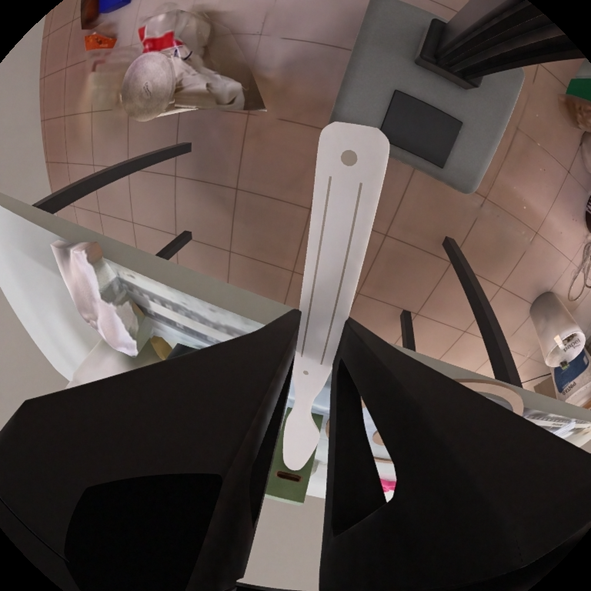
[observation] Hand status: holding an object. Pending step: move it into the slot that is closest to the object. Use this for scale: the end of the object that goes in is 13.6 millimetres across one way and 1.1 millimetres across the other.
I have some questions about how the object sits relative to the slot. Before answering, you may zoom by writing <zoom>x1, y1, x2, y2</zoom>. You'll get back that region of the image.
<zoom>250, 410, 350, 510</zoom>
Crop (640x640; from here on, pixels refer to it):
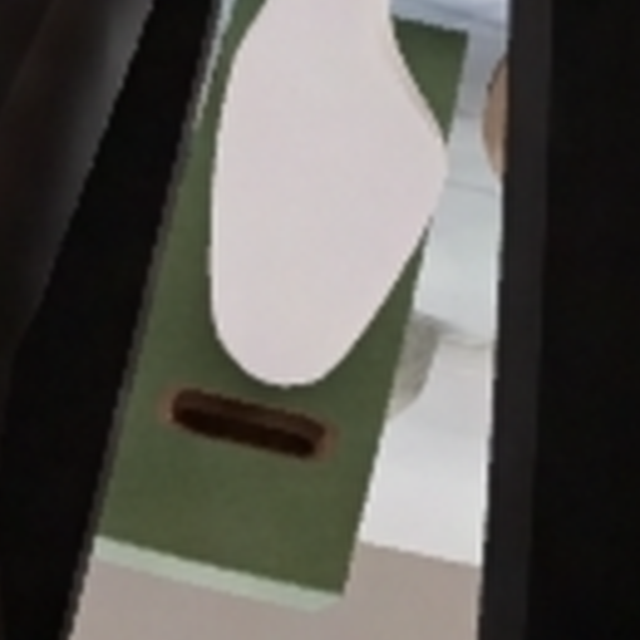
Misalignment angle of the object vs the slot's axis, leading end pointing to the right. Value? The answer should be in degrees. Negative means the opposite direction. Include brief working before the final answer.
Leading end at (262, 374)
50 mm back along its center line: (313, 204)
If it were straight, that would be at (308, 264)
The difference has a component of 5.7 px to the right
At about 11.76 px/mm, that's 5.7 / 11.76 = 0.5 mm
Its back end leans asin(0.5 / 50) = 1° that way, so its leading end points to the left
So: -1
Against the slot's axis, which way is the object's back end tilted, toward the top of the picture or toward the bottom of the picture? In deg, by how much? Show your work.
Leading end at (262, 374)
50 mm back along its center line: (313, 204)
If it were straight, that would be at (308, 264)
The difference has a component of 60.7 px toward the top of the picture
At about 10.71 px/mm, that's 60.7 / 10.71 = 5.7 mm
Its back end leans asin(5.7 / 50) = 7° that way, so its leading end points toward the bottom of the picture
So: up, 7 deg
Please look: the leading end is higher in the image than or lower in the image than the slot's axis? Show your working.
Leading end at (262, 374), slot at (248, 423)
Gap along the axis ≈ 10.1 mm
Pushed straight in, it lands at (256, 390)
Its miss has a component of 33.1 px toward the top of the picture
Scale that way ≈ 7.93 px/mm
Offset = 33.1 / 7.93 = 4.2 mm
So: higher
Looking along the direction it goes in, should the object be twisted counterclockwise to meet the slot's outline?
Yes.
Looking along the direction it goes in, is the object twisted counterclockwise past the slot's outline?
No.
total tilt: 7 deg
